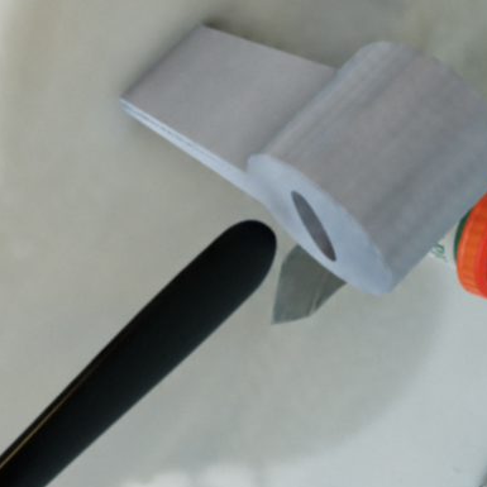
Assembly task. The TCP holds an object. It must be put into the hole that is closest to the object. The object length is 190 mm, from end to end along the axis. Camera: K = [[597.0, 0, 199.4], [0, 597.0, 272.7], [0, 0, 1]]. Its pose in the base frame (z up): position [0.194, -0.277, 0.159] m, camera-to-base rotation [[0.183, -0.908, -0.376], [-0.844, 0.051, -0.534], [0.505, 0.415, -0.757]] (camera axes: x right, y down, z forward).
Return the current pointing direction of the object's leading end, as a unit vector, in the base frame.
[0.64, -0.76, -0.10]
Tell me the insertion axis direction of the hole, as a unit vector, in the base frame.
[0.73, -0.68, 0.00]
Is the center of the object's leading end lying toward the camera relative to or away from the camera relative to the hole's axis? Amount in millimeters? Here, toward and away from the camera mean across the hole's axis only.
away, 4.0 mm
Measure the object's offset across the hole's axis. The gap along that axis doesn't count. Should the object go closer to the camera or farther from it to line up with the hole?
Closer
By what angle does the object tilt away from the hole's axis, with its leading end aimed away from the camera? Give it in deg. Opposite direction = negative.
9
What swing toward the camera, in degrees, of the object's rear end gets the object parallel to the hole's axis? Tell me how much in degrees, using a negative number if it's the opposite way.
-9
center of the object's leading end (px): (272, 233)
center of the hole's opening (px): (314, 228)
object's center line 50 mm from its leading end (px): (86, 411)
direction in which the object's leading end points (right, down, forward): [0.71, -0.67, 0.24]
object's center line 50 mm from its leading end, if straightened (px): (94, 411)
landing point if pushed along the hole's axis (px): (291, 213)
